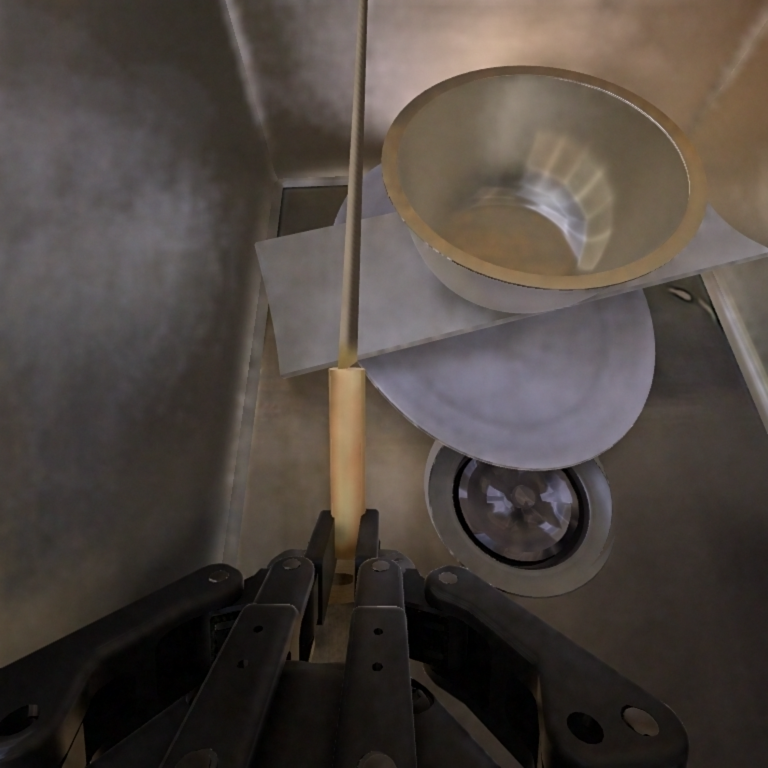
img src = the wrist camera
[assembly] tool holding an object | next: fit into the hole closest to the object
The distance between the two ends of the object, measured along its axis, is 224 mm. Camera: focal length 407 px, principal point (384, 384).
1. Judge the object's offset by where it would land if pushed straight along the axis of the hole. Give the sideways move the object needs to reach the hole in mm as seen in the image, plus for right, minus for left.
-5.2 mm
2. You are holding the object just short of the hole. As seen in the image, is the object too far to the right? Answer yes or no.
Yes
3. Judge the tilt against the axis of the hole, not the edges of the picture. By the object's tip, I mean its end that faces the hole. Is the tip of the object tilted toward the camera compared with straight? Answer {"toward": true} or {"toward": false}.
{"toward": false}
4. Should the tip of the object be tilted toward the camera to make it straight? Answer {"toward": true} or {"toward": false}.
{"toward": true}
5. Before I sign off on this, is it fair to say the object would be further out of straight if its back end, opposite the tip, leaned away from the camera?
No
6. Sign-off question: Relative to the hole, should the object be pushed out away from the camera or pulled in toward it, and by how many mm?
Out away from the camera, 2.9 mm
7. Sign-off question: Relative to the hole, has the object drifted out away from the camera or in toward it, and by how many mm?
In toward the camera, 2.9 mm
